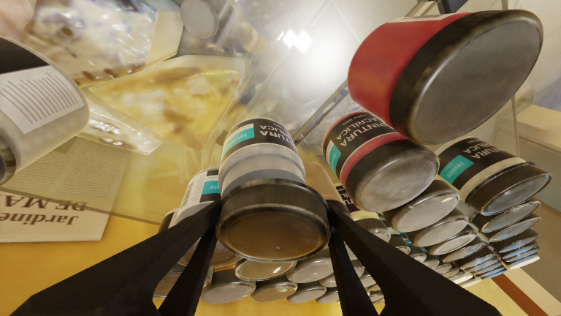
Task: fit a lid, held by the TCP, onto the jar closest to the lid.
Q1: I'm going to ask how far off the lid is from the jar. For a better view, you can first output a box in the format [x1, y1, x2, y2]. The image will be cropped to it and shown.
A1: [170, 126, 360, 316]
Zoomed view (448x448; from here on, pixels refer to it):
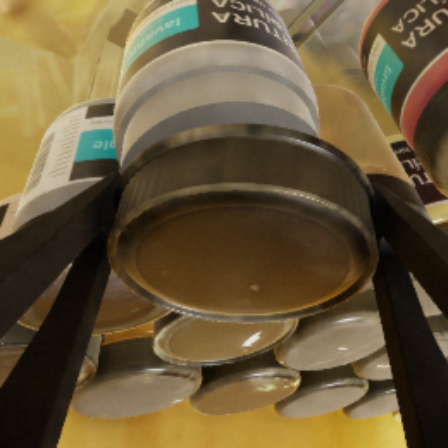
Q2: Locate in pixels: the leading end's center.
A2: (245, 214)
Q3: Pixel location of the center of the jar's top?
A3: (226, 179)
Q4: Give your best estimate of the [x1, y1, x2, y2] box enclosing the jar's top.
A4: [118, 101, 324, 237]
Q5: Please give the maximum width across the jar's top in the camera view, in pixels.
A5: 208
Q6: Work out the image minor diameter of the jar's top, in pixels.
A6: 133
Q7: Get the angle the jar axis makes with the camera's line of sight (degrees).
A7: 52
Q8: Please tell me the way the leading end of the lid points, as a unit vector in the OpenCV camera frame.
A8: [0.01, -0.61, 0.79]
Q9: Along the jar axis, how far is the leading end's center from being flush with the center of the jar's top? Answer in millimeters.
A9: 12 mm
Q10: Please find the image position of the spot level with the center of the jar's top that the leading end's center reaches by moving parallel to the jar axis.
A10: (240, 180)
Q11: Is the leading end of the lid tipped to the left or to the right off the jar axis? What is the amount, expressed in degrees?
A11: 10 degrees right
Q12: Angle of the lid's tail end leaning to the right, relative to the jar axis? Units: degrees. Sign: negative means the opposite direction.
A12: -10
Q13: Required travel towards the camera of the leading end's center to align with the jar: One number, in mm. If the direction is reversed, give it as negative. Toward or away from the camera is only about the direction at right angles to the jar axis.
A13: 2
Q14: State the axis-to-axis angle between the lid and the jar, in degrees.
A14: 10
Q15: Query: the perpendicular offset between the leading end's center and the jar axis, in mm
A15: 4
